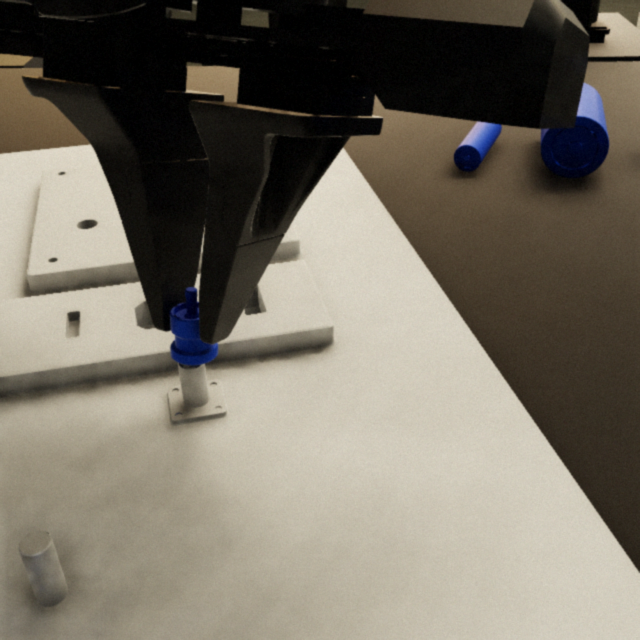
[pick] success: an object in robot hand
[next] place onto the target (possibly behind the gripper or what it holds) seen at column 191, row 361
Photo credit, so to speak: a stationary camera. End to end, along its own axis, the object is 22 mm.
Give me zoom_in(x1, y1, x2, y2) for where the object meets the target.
zoom_in(130, 270, 260, 400)
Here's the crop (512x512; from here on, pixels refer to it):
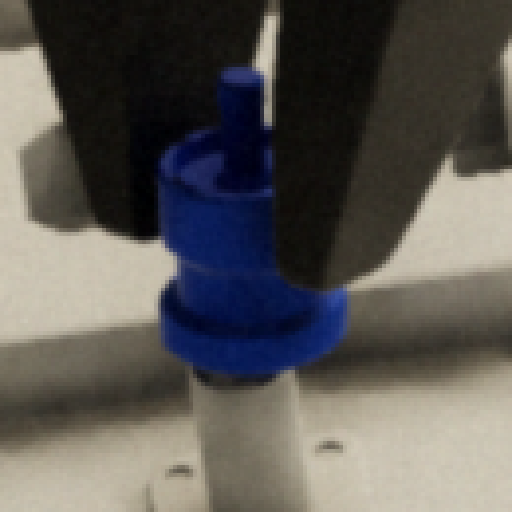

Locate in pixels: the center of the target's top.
[240, 361]

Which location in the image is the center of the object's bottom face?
[254, 330]

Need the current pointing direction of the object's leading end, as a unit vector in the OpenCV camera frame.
[-0.03, 0.89, 0.46]

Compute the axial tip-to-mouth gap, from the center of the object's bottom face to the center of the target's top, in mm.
3.4 mm

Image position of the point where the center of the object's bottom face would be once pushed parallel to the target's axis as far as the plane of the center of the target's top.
[259, 365]

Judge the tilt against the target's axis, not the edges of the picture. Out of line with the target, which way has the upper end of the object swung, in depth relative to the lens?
Away from the lens

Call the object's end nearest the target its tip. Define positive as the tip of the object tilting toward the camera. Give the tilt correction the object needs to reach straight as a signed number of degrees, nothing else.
-6

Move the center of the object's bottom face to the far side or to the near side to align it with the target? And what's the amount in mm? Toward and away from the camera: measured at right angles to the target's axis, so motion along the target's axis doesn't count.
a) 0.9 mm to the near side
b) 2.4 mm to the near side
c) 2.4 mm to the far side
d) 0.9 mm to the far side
d

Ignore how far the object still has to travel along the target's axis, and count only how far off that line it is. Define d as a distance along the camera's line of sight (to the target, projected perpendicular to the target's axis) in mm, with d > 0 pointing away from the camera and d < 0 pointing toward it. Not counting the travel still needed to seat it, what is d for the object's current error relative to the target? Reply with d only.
-0.9

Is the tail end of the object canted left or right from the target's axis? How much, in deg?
right, 4°

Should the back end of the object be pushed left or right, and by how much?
Left, 4°
